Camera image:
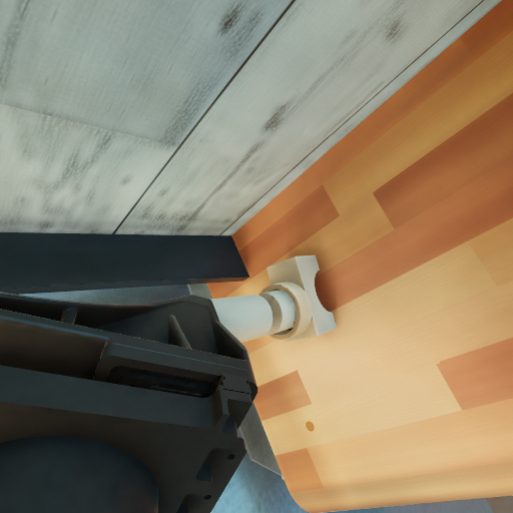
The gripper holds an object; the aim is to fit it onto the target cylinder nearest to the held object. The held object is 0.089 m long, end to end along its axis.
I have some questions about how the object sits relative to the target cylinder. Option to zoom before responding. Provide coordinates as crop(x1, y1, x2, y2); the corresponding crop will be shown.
crop(210, 260, 320, 370)
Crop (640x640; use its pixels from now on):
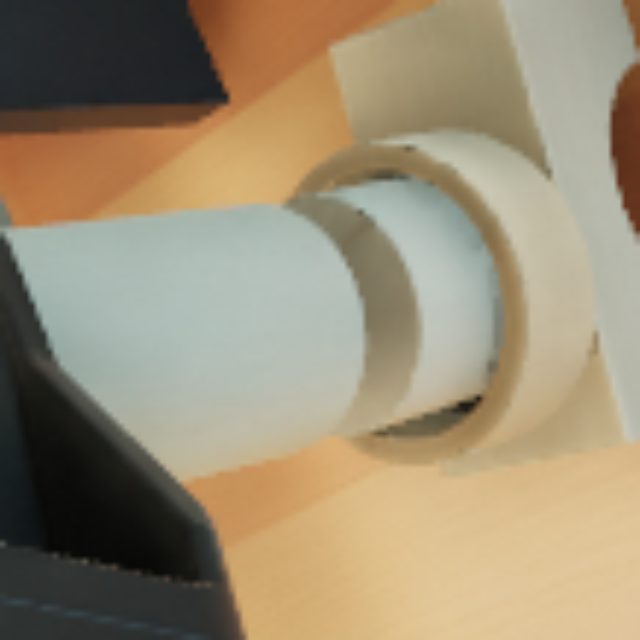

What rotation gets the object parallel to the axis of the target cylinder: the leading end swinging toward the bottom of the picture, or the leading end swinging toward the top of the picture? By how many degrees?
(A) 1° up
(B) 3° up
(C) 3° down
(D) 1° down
B

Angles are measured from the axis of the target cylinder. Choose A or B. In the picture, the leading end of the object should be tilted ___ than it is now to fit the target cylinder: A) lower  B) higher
B
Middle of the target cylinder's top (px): (323, 316)
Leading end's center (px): (267, 328)
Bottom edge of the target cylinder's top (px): (354, 437)
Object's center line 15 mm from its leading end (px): (178, 344)
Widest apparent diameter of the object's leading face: 252 px
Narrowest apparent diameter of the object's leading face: 189 px
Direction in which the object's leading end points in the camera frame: [0.65, 0.01, 0.76]
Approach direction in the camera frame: [0.65, -0.04, 0.76]
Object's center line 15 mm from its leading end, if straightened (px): (177, 351)
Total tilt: 3°
